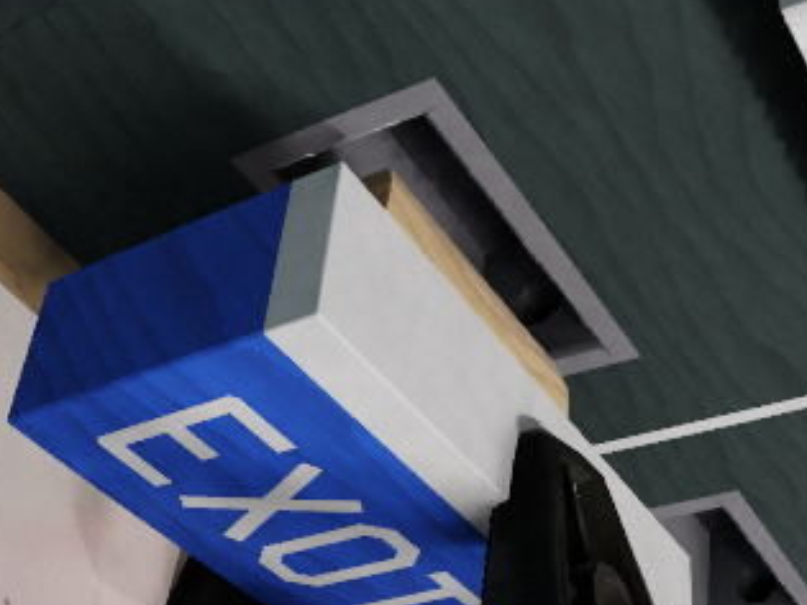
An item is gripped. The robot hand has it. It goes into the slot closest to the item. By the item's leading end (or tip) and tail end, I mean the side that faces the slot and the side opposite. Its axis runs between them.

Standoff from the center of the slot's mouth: 7.7 mm
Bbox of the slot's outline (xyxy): [276, 114, 600, 380]

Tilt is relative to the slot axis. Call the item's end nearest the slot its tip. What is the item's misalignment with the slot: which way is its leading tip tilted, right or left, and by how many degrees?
Left, 5 degrees
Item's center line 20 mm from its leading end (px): x=406, y=438

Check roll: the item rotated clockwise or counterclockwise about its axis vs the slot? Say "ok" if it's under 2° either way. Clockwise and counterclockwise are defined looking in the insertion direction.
ok

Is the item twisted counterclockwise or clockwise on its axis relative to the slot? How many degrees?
1° clockwise
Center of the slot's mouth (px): x=446, y=262
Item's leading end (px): x=420, y=291
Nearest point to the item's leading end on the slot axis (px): x=436, y=311
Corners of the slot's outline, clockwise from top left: x=276, y=170, x=423, y=114, x=600, y=345, x=464, y=380
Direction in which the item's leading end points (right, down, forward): [0.03, -0.78, 0.62]
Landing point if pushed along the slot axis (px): x=430, y=241
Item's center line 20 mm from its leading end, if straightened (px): x=391, y=435
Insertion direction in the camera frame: [0.11, -0.76, 0.64]

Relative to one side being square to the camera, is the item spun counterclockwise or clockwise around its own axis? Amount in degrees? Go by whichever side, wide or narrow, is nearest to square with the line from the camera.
35° counterclockwise

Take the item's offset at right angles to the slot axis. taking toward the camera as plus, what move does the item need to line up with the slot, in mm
-3.0 mm

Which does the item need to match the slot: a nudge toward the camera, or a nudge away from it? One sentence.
It needs a nudge away from the camera.
